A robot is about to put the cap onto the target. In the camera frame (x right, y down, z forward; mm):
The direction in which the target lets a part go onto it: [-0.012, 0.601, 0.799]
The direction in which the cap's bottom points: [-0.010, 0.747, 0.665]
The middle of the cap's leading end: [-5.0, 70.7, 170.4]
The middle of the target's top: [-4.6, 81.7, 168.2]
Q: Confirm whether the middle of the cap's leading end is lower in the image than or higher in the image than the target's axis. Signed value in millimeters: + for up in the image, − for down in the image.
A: 10.2
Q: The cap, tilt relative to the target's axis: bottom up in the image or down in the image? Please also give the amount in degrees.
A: down, 11°
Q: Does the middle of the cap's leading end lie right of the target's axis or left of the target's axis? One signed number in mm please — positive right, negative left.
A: -0.4
